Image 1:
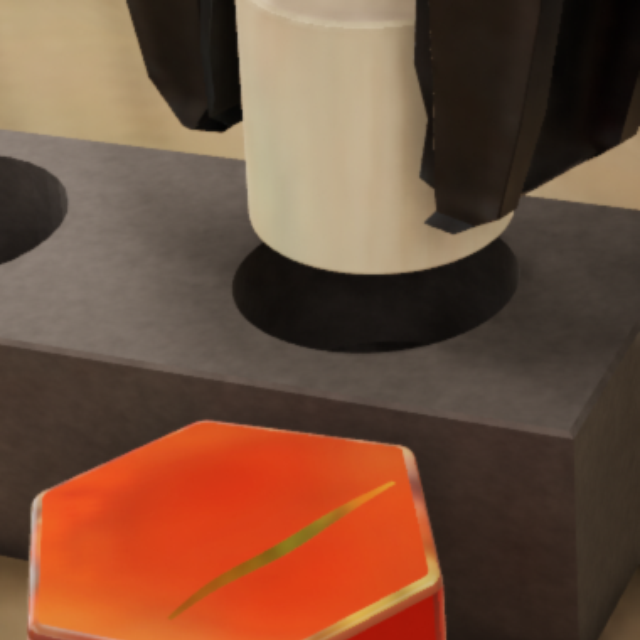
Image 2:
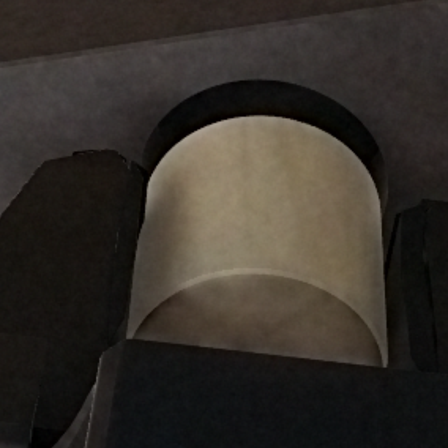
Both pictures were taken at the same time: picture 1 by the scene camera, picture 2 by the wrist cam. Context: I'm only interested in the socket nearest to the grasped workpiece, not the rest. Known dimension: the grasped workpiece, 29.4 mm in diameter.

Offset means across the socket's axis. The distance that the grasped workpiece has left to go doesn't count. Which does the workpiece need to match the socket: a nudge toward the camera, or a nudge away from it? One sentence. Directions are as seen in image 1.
It needs a nudge toward the camera.

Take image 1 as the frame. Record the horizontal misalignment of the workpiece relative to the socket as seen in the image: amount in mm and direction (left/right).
1.2 mm right

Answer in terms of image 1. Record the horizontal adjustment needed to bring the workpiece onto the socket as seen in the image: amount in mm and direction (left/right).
1.2 mm left
